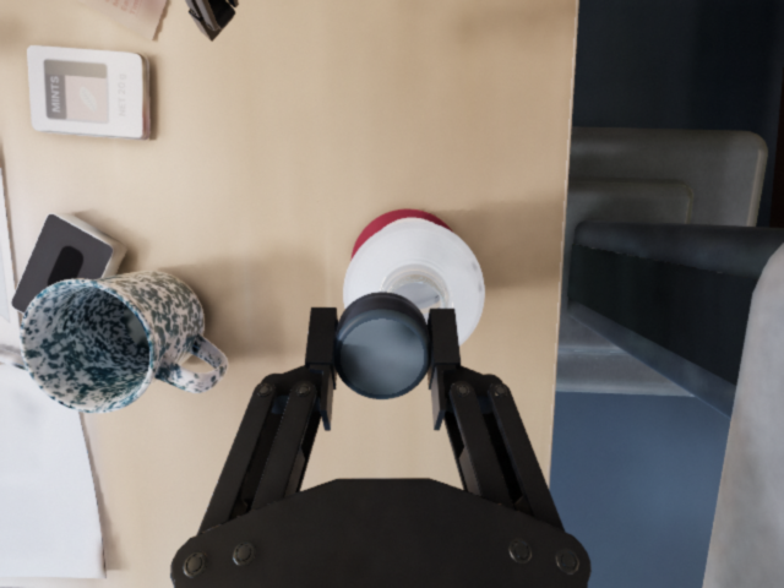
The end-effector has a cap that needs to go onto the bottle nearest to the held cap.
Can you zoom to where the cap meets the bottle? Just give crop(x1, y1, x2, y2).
crop(280, 230, 480, 430)
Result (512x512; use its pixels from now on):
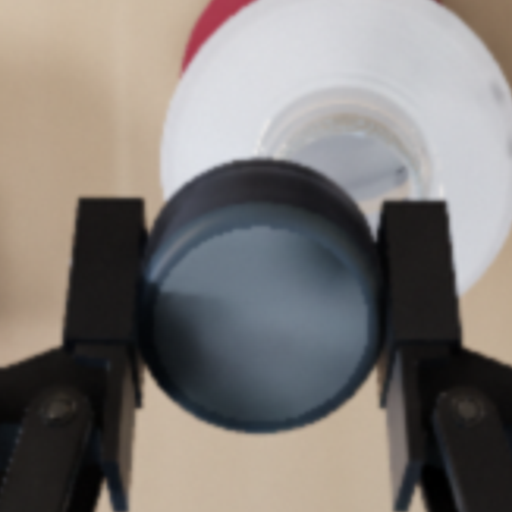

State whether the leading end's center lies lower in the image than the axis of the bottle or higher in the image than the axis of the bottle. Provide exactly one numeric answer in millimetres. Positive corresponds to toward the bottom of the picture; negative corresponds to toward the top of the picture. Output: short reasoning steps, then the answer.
Leading end at x=260, y=267, bottle at x=344, y=206
Gap along the axis ≈ 25.0 mm
Pushed straight on, it lands at x=270, y=224
Its miss has a component of 18.6 px toward the bottom of the picture
Scale that way ≈ 6.41 px/mm
Offset = 18.6 / 6.41 = 2.9 mm
Answer: +2.9

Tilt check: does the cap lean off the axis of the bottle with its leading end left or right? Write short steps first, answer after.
Leading end at x=260, y=267
10 mm back along its center line: x=260, y=299
If it were straight, that would be at x=256, y=288
The difference has a component of 4.4 px right
At about 8.09 px/mm, that's 4.4 / 8.09 = 0.5 mm
Its tail end leans asin(0.5 / 10) = 3° that way, so its leading end points left
Answer: left

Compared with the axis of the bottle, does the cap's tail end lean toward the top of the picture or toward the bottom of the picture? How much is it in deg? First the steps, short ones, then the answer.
Leading end at x=260, y=267
10 mm back along its center line: x=260, y=299
If it were straight, that would be at x=256, y=288
The difference has a component of 11.1 px toward the bottom of the picture
At about 7.82 px/mm, that's 11.1 / 7.82 = 1.4 mm
Its tail end leans asin(1.4 / 10) = 8° that way, so its leading end points toward the top of the picture
Answer: down, 8 degrees

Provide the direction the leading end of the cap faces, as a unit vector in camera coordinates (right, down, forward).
[-0.02, -0.31, 0.95]

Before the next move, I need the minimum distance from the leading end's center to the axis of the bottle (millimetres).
11.7 mm
